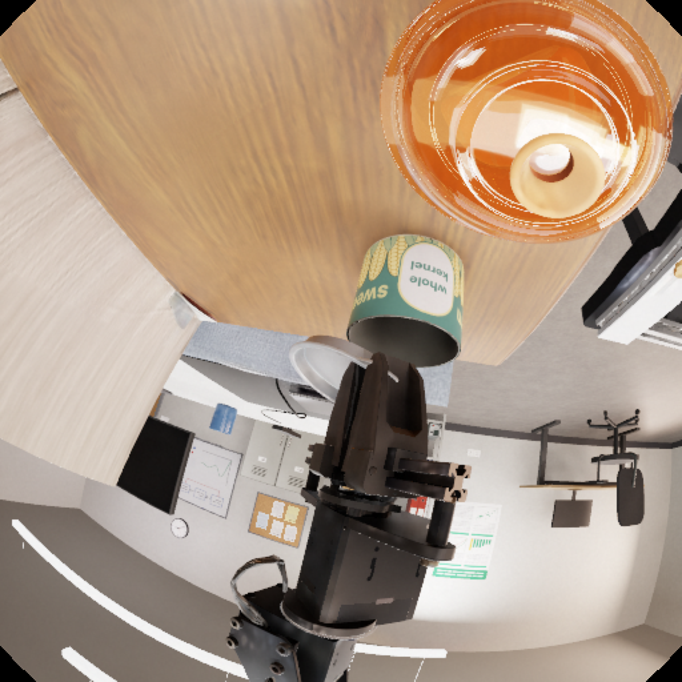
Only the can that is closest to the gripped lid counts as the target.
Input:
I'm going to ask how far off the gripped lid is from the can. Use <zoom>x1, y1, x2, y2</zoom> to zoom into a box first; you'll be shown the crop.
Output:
<zoom>150, 150, 510, 510</zoom>
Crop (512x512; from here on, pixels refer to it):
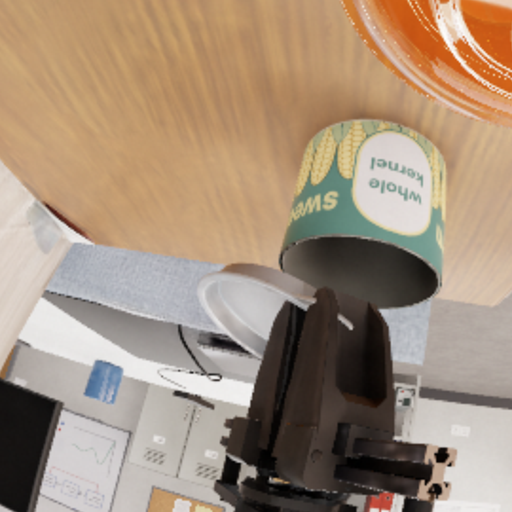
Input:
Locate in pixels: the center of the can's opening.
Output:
(359, 276)
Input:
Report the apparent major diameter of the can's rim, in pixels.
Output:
157 px
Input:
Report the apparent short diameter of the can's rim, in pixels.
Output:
67 px
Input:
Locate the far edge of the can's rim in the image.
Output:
(350, 304)
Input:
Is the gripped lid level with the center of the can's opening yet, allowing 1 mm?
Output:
no
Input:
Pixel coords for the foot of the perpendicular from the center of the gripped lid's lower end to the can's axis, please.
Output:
(349, 335)
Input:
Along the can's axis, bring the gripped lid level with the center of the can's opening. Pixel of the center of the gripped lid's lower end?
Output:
(302, 257)
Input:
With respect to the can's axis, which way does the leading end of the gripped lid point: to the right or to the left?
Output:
right
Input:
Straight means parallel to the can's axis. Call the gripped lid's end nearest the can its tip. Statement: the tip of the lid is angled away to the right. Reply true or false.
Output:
true
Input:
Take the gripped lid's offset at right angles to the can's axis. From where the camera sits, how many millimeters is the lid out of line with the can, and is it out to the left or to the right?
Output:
23 mm, to the left
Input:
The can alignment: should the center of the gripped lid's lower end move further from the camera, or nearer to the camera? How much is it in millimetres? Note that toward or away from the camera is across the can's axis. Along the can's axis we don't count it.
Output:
further, 8 mm
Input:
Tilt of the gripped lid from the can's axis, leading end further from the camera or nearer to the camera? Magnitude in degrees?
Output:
further, 7.5 deg
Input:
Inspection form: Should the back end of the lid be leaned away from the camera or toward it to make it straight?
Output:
The back end should be leaned 7.5° away from the camera.
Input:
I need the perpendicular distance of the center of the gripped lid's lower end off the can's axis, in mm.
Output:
24 mm
